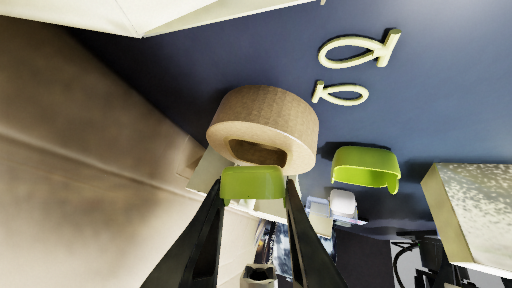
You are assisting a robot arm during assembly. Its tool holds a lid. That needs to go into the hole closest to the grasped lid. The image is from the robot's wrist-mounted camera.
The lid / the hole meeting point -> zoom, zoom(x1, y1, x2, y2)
zoom(200, 120, 310, 230)
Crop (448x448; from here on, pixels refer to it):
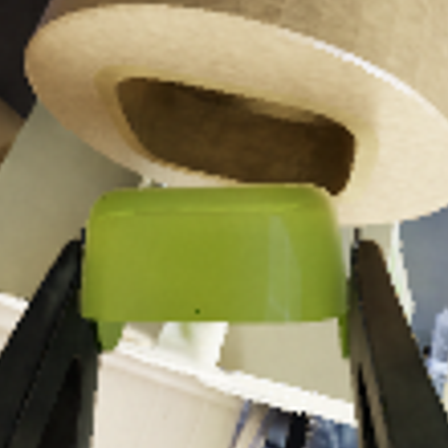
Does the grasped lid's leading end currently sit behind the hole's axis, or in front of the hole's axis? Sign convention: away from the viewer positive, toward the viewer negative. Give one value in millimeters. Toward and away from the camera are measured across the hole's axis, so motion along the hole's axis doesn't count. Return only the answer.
-2.9
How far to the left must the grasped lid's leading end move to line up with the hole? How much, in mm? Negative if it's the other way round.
-0.7
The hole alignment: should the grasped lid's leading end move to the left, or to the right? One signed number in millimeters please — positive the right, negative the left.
+0.7
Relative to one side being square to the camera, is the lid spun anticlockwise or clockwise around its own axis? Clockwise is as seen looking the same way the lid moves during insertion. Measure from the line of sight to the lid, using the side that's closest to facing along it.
Anticlockwise
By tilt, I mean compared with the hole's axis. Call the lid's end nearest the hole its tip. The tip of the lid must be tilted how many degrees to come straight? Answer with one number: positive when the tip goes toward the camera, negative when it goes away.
-16°
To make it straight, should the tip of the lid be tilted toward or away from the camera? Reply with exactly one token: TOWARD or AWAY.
AWAY
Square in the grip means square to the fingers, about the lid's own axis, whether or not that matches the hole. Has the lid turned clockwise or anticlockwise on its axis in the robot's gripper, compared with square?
Anticlockwise
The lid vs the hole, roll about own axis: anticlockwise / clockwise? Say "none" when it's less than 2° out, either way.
Anticlockwise
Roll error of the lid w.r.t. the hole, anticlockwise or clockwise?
Anticlockwise
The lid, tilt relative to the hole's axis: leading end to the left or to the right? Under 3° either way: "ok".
Left
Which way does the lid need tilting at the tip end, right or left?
Right
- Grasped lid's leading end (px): x=219, y=186
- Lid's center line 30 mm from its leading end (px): x=223, y=351
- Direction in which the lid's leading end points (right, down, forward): [-0.02, -0.98, 0.17]
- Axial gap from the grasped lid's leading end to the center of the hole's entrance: 10.5 mm
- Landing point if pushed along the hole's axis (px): x=233, y=137
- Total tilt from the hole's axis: 24°
